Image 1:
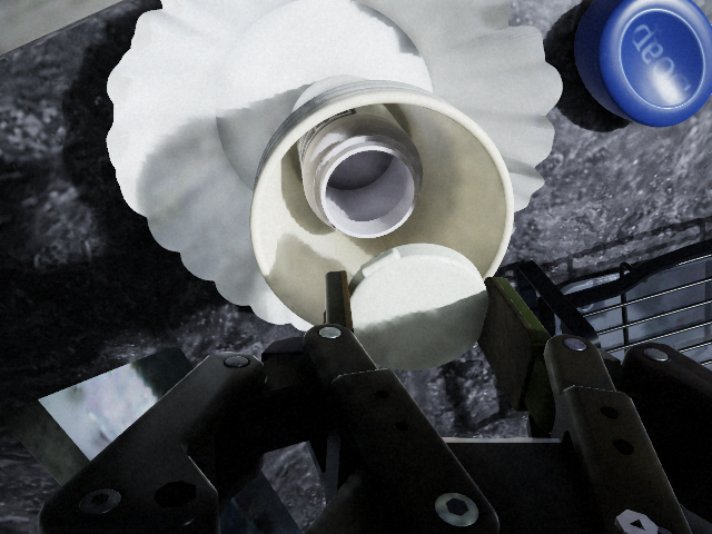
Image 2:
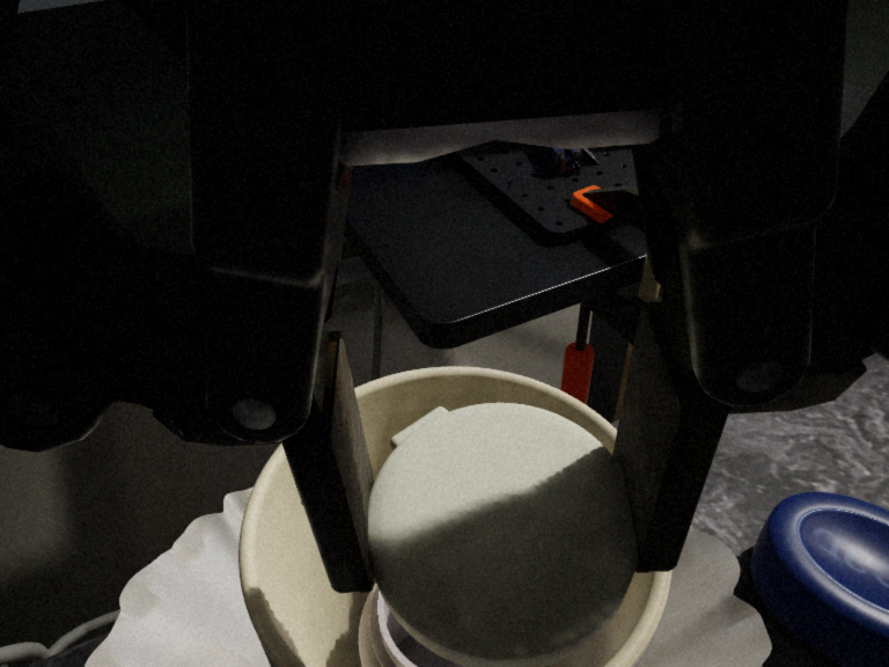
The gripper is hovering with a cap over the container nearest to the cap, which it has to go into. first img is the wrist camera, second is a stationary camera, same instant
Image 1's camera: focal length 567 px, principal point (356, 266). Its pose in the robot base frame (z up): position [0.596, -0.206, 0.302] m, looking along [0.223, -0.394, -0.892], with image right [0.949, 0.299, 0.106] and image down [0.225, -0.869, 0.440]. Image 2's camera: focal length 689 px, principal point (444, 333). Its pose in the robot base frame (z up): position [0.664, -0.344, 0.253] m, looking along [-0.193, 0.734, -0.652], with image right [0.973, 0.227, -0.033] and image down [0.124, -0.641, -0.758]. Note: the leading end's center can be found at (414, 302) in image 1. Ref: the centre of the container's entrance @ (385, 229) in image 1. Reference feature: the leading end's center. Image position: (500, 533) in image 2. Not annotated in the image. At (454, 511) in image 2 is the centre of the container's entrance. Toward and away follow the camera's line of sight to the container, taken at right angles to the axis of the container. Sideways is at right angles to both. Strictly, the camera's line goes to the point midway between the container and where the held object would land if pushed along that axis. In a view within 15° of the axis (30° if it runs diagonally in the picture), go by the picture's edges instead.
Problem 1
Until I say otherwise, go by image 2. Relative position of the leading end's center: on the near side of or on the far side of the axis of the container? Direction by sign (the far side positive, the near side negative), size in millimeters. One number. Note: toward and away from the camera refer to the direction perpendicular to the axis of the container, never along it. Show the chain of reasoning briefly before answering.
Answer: Image 2: leading end at (500, 533), container at (454, 511)
Image 1: leading end at (414, 302), container at (385, 229)
Let g be the gap along the axis, d the offset away from image 2's camera, and s the offset to the right in image 2
s ≈ 8.4 mm
In image 2 it looks -3.9 mm out along the axis: 0.57 g + 0.82 d - 0.04 s = -3.9
In image 1 it looks 24.3 mm out along the axis: 0.41 g - 0.81 d + 0.42 s = 24.3
Solving: g = 17.7 mm, d = -16.7 mm
=> -16.7

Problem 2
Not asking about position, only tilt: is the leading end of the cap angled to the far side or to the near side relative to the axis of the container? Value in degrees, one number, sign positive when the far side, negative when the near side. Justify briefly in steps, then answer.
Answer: If it were straight, the cap would be seen about 33° from end-on
It's seen about 26° from end-on
Its tail end leans 33 - 26 = 7° to the near side, so its leading end points to the far side
=> 7

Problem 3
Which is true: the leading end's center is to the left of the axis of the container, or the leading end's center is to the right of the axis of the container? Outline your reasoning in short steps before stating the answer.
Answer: Leading end at (500, 533), container at (454, 511)
Gap along the axis ≈ 17.8 mm
Pushed straight in, it lands at (498, 588)
Its miss has a component of 43.6 px right
Scale that way ≈ 5.2 px/mm
Offset = 43.6 / 5.2 = 8.4 mm
=> Right

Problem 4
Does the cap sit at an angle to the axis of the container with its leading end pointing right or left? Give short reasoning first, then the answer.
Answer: Leading end at (500, 533)
10 mm back along its center line: (499, 504)
If it were straight, that would be at (501, 497)
The difference has a component of 2.3 px left
At about 6.43 px/mm, that's 2.3 / 6.43 = 0.4 mm
Its tail end leans asin(0.4 / 10) = 2° that way, so its leading end points right
=> Right
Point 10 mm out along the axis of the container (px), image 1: (390, 241)
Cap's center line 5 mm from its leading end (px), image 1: (416, 313)
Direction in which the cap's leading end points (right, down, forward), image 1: [-0.06, -0.55, 0.83]
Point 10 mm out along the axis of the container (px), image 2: (453, 480)
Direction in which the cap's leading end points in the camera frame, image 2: [0.07, 0.67, 0.74]
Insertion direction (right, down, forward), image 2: [0.03, 0.76, 0.65]
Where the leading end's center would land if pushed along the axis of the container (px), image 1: (403, 276)
